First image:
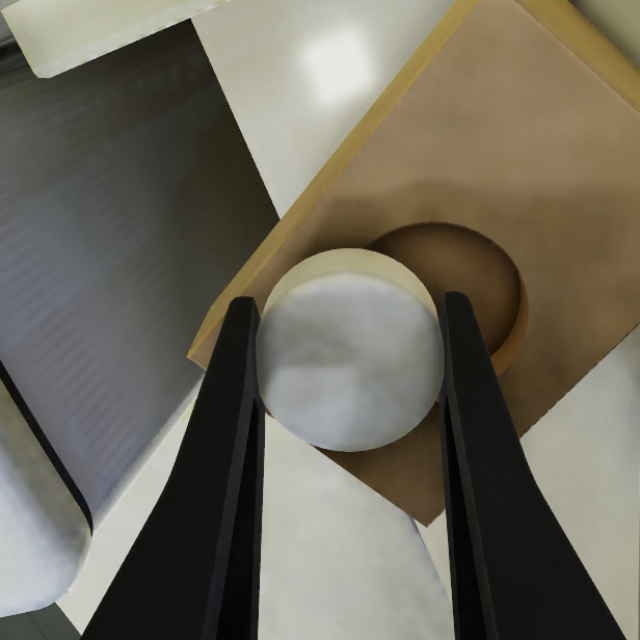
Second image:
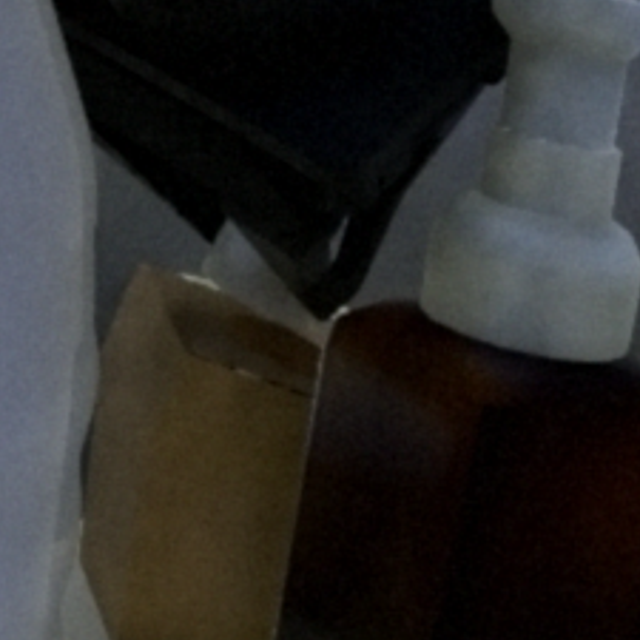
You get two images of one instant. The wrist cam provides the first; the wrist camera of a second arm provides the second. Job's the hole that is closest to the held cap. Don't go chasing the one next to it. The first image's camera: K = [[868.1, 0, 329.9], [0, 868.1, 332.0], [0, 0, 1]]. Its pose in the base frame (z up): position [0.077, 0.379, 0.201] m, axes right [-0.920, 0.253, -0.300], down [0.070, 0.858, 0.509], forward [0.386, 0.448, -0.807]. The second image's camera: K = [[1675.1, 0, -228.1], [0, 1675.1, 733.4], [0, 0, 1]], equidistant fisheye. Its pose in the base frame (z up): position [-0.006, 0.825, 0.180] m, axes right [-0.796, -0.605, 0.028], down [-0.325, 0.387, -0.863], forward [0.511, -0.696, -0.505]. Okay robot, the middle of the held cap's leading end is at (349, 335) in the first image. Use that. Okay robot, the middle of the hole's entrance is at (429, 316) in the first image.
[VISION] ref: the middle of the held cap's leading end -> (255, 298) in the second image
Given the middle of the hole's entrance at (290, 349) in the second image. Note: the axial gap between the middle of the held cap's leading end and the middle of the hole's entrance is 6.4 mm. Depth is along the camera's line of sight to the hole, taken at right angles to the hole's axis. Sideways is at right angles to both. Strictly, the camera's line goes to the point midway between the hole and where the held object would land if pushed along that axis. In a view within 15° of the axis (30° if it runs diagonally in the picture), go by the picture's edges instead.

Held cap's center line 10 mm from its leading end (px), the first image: (348, 355)
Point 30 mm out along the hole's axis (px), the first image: (441, 394)
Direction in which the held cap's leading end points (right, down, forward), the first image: [0.04, -0.31, 0.95]
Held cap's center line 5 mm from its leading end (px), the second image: (265, 280)
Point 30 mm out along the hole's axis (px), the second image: (342, 240)
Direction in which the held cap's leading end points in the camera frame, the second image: [-0.37, 0.77, 0.52]
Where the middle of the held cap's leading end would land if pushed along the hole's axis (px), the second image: (245, 320)
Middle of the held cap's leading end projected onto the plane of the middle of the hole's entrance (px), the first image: (350, 321)
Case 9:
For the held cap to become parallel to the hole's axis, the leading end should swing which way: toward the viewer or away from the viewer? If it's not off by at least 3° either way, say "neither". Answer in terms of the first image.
Toward
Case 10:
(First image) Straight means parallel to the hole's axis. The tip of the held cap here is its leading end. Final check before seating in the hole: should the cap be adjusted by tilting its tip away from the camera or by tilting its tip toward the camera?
It should be adjusted by tilting its tip 5° toward the camera.
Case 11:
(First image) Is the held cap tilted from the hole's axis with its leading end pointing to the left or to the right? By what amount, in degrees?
1° left
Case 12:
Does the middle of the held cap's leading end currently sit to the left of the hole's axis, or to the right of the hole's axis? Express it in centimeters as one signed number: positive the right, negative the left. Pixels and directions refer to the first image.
-1.39
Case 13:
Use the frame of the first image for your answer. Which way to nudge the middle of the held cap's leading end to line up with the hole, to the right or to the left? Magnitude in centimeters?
1.39 cm right
